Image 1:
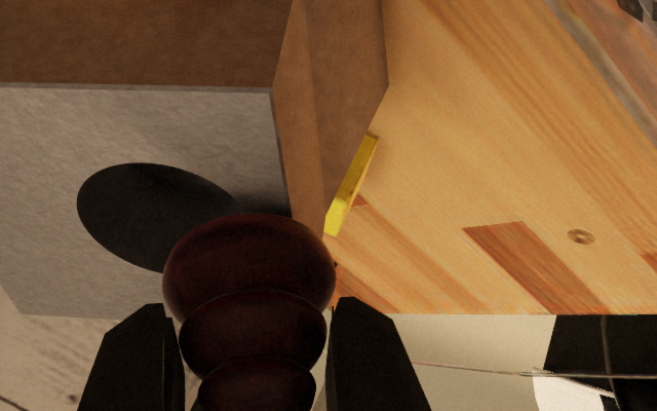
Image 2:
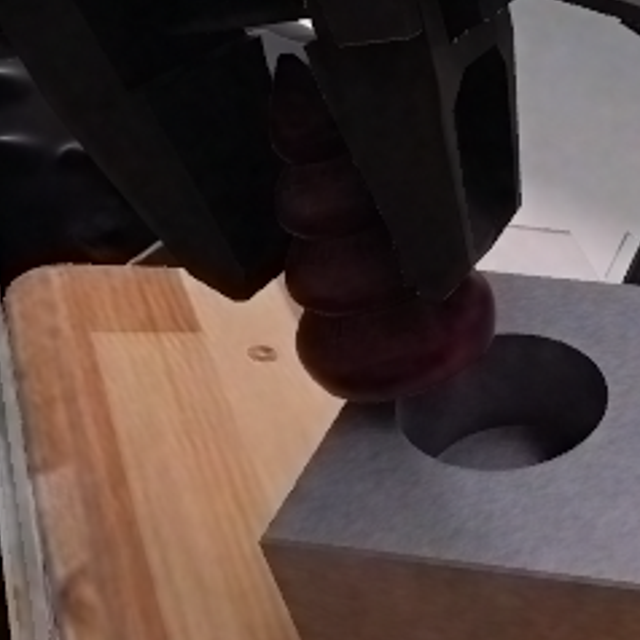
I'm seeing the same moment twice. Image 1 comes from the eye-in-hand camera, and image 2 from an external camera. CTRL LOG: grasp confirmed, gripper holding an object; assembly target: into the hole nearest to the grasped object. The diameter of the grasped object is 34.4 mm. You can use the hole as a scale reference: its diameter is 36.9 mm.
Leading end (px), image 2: (412, 357)
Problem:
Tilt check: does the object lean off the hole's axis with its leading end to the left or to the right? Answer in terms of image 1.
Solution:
Left
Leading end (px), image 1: (248, 252)
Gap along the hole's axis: 3.3 mm
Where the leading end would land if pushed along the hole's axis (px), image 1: (251, 240)
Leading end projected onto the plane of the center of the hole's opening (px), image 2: (415, 371)
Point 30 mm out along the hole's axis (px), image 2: (488, 246)
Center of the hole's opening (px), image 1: (166, 224)
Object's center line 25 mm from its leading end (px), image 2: (358, 229)
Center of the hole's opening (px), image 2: (503, 395)
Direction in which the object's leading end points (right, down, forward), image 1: [-0.12, -0.78, 0.61]
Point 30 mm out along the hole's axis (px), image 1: (124, 353)
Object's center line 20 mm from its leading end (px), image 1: (253, 339)
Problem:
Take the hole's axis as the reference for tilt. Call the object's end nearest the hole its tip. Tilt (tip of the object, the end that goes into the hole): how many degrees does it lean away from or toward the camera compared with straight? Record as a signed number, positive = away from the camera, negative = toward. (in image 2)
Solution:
-8°
